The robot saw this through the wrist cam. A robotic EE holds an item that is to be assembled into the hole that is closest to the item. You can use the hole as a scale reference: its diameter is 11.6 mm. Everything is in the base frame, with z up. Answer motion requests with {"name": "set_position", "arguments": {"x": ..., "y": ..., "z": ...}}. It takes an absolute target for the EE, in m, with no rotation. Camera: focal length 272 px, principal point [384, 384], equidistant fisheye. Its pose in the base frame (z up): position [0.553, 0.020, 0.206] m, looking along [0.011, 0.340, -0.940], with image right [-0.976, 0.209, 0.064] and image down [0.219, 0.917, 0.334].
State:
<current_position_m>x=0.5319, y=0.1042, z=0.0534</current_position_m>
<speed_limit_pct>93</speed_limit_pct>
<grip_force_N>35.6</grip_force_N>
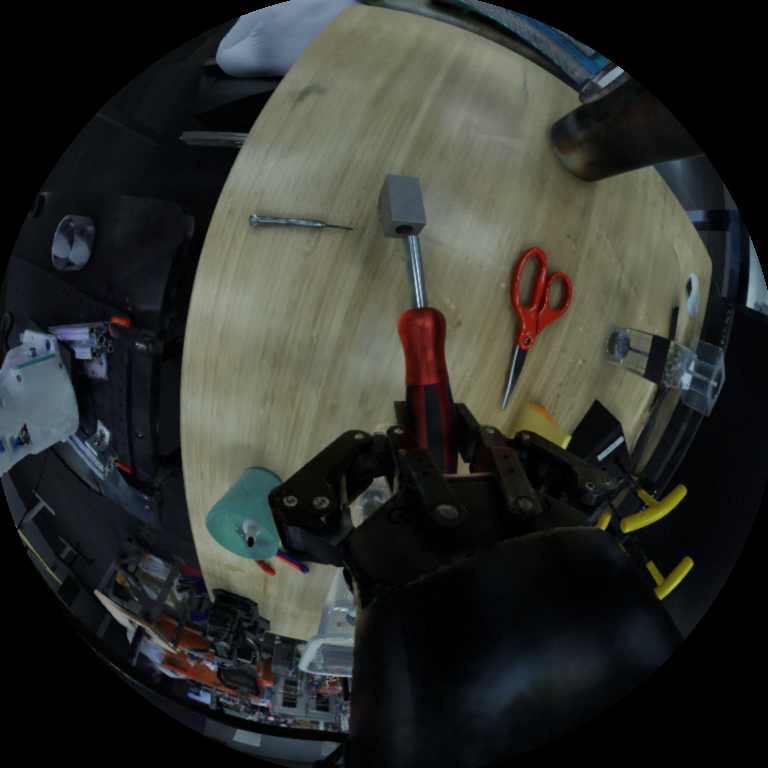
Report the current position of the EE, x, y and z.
x=0.5319, y=0.1042, z=0.0534
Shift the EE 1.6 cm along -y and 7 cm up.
{"name": "set_position", "arguments": {"x": 0.5319, "y": 0.0882, "z": 0.1234}}
